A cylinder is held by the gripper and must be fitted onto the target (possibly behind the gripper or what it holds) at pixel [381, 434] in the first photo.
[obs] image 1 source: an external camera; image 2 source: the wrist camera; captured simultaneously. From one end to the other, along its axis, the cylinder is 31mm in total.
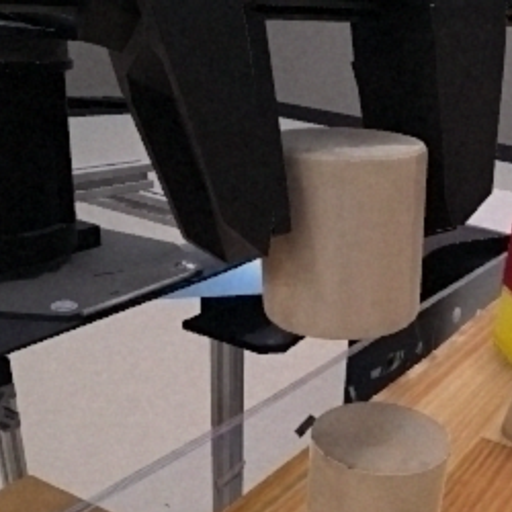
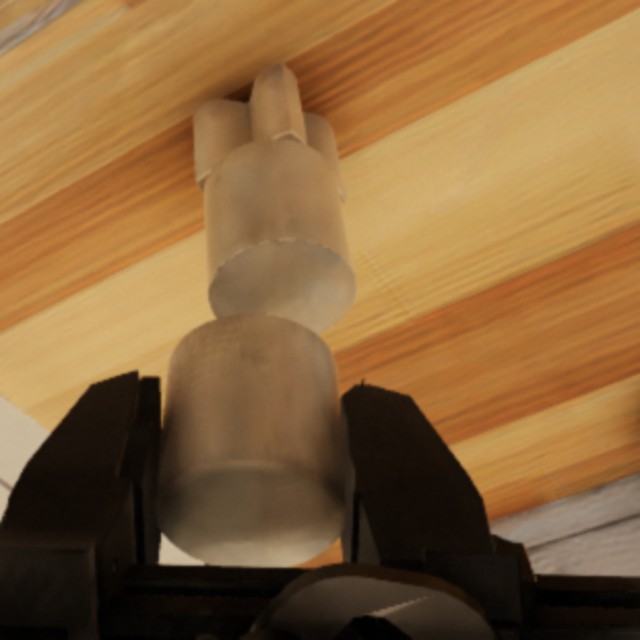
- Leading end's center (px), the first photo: (342, 311)
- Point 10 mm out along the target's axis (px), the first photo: (386, 391)
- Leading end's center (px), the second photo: (252, 369)
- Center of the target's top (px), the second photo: (282, 294)
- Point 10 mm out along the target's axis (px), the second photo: (286, 332)
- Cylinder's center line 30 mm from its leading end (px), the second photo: (250, 519)
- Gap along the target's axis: 2.47 cm
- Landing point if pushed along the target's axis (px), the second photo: (244, 268)
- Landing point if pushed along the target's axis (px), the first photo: (333, 424)
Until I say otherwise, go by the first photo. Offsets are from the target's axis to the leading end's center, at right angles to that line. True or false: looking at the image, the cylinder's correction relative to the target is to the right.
True
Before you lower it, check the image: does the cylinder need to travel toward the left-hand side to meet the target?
No
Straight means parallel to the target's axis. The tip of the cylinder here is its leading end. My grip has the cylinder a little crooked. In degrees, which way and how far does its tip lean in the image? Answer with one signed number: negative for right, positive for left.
-4.3°
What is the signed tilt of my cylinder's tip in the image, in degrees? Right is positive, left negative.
4.3°
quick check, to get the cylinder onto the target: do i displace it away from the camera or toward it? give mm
toward the camera, 2.3 mm
